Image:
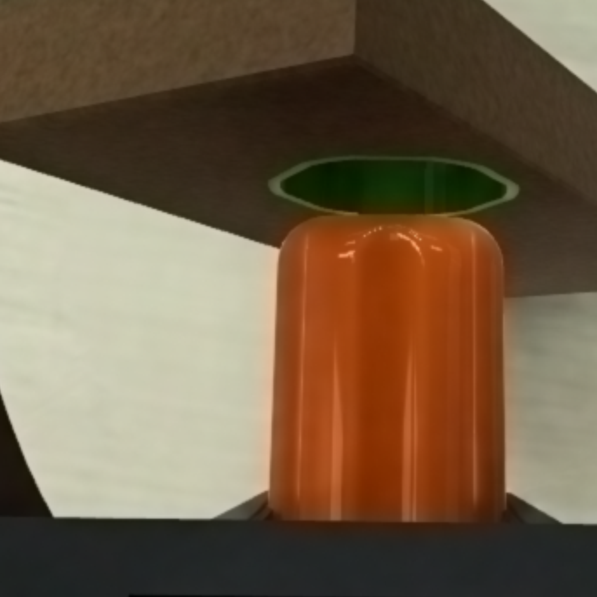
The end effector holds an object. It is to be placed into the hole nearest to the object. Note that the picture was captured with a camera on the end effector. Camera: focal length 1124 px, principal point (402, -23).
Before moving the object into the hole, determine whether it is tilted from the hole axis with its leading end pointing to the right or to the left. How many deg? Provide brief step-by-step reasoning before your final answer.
Leading end at (391, 216)
30 mm back along its center line: (387, 462)
If it were straight, that would be at (384, 465)
The difference has a component of 2.6 px to the right
At about 8.16 px/mm, that's 2.6 / 8.16 = 0.3 mm
Its tail end leans asin(0.3 / 30) = 1° that way, so its leading end points to the left
Final answer: 1° left
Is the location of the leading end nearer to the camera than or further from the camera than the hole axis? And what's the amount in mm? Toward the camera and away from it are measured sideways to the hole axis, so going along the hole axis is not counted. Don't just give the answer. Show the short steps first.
Leading end at (391, 216), hole at (393, 189)
Gap along the axis ≈ 8.9 mm
Pushed straight in, it lands at (392, 151)
Its miss has a component of 37.9 px nearer to the camera
Scale that way ≈ 1.86 px/mm
Offset = 37.9 / 1.86 = 20.4 mm
Final answer: 20.4 mm nearer
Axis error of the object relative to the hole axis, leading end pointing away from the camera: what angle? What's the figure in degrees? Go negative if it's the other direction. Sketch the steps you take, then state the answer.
If it were straight, the object would be seen about 77° from end-on
It's seen about 88° from end-on
Its tail end leans 88 - 77 = 11° further from the camera, so its leading end points nearer to the camera
Final answer: -11
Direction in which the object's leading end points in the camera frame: [0.01, -0.97, 0.25]
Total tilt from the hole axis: 11°
